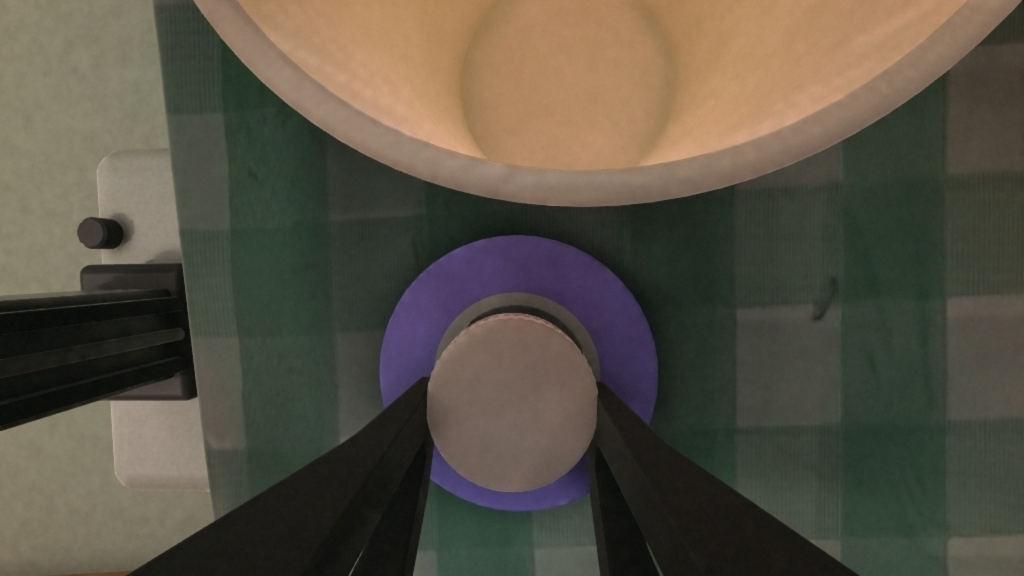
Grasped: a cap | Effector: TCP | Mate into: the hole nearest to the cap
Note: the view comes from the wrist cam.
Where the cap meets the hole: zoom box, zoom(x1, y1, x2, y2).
zoom(380, 230, 640, 490)
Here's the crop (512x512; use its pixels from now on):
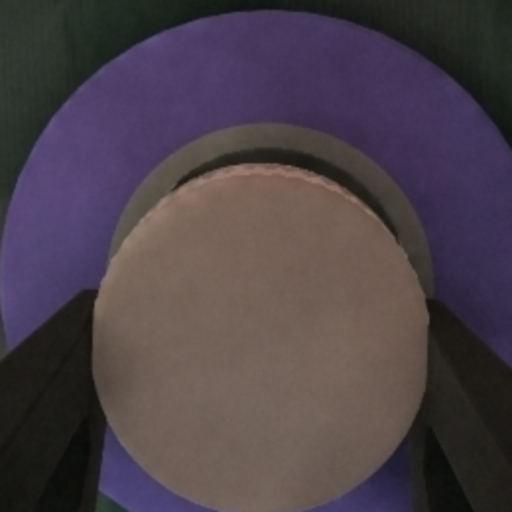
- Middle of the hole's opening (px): [268, 287]
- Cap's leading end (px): [260, 317]
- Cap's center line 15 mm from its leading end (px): [260, 343]
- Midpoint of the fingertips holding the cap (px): [259, 333]
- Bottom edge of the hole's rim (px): [268, 424]
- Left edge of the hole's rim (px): [130, 284]
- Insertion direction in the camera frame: [0.07, -0.05, 1.00]
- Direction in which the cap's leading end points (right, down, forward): [0.00, 0.02, 1.00]
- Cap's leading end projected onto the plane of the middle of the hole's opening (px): [267, 288]
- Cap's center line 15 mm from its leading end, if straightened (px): [251, 353]

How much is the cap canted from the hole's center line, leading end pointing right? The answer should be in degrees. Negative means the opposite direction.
-4

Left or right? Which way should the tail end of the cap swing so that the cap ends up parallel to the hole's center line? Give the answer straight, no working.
Left

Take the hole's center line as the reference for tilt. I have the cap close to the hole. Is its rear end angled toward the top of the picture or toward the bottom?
Top

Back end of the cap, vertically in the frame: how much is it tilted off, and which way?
4°, up

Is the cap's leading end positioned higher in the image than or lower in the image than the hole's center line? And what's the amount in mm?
0 mm
